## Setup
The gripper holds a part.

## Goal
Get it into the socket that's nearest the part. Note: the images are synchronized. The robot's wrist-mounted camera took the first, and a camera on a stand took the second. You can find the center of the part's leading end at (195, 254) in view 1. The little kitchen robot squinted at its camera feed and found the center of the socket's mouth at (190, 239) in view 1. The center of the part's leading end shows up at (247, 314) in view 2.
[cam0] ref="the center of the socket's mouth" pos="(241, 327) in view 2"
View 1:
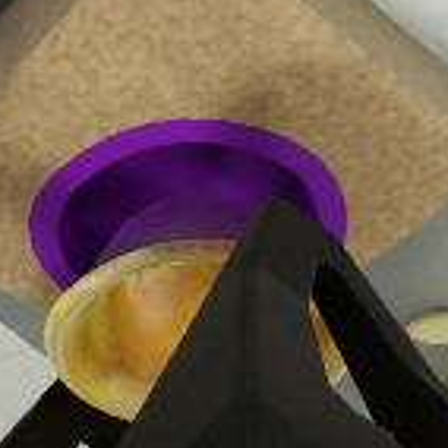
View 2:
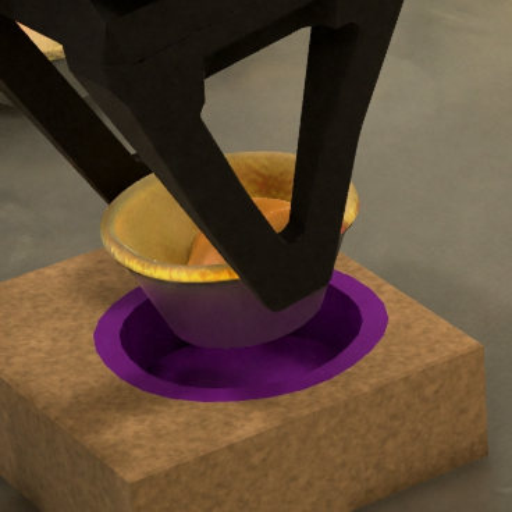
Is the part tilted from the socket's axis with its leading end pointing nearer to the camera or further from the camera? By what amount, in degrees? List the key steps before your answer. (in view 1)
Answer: If it were straight, the part would be seen about 50° from end-on
It's seen about 45° from end-on
Its back end leans 50 - 45 = 5° nearer to the camera, so its leading end points further from the camera
=> further, 5°
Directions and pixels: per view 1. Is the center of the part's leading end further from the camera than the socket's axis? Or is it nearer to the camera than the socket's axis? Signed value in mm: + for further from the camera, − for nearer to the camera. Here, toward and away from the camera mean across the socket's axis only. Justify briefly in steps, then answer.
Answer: View 1: leading end at (195, 254), socket at (190, 239)
View 2: leading end at (247, 314), socket at (241, 327)
Let g be the gap along the axis, d the offset away from view 1's camera, and s the offset to the right in view 1
s ≈ 0.7 mm
In view 1 it looks 2.9 mm out along the axis: 0.75 g + 0.66 d = 2.9
In view 2 it looks 1.4 mm across the axis (right is positive): 0.97 d + 0.25 s = 1.4
Solving: g = 2.8 mm, d = 1.3 mm
=> 1.3
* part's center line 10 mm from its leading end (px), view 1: (198, 293)
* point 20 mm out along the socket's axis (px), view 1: (198, 325)
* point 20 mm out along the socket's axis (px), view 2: (234, 241)
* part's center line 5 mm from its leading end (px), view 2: (243, 292)
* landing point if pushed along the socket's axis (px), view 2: (247, 326)
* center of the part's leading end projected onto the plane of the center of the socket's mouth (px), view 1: (194, 243)
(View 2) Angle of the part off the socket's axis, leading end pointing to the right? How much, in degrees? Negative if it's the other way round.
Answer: 5
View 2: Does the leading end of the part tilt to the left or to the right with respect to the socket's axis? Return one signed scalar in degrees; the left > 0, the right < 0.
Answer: -5
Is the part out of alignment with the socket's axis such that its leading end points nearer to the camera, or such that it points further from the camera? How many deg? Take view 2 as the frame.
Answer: nearer, 1°
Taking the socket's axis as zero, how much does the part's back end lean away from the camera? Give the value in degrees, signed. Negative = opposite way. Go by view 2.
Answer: 1
